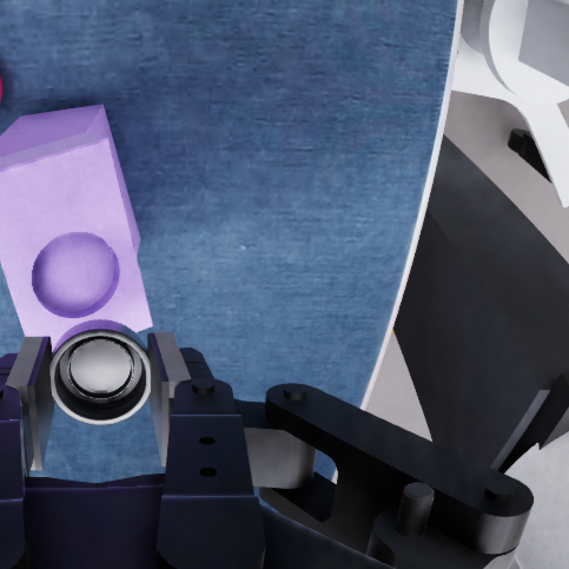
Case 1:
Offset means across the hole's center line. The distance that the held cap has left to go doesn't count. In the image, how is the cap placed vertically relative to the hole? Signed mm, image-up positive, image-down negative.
-18 mm
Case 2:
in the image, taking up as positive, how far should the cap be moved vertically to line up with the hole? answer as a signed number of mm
+18 mm
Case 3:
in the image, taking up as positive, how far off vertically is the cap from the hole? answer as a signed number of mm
-18 mm
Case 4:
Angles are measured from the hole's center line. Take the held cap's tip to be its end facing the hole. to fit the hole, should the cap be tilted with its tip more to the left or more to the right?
left
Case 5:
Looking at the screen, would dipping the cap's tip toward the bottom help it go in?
No
